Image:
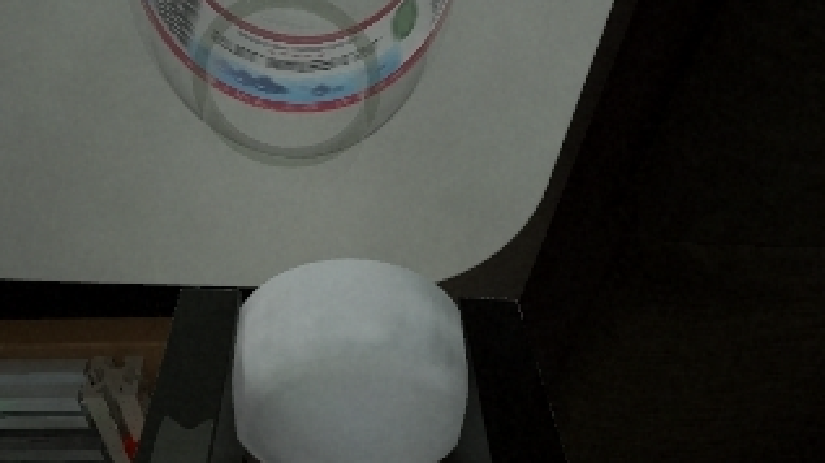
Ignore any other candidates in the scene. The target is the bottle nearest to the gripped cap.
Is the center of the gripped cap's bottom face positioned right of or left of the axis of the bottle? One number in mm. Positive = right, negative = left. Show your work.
Leading end at (349, 345), bottle at (284, 128)
Gap along the axis ≈ 29.9 mm
Pushed straight on, it lands at (344, 192)
Its miss has a component of 60.2 px right
Scale that way ≈ 6.94 px/mm
Offset = 60.2 / 6.94 = 8.7 mm
Answer: 8.7
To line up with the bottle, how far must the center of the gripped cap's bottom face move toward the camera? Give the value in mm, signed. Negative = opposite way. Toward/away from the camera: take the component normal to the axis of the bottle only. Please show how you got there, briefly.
Leading end at (349, 345), bottle at (284, 128)
Gap along the axis ≈ 29.9 mm
Pushed straight on, it lands at (344, 192)
Its miss has a component of 62.5 px away from the camera
Scale that way ≈ 5.84 px/mm
Offset = 62.5 / 5.84 = 10.7 mm
Answer: 10.7
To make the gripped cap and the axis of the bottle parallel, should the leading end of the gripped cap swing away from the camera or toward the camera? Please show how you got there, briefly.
If it were straight, the gripped cap would be seen about 50° from end-on
It's seen about 47° from end-on
Its rear end leans 50 - 47 = 3° toward the camera, so its leading end points away from the camera
Answer: Toward
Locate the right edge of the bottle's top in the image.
(366, 130)
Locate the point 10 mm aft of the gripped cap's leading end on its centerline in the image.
(349, 411)
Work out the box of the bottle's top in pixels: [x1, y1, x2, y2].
[203, 50, 366, 194]
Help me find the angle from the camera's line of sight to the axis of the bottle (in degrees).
33°
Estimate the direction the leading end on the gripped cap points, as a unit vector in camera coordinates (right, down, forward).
[0.01, -0.72, 0.69]
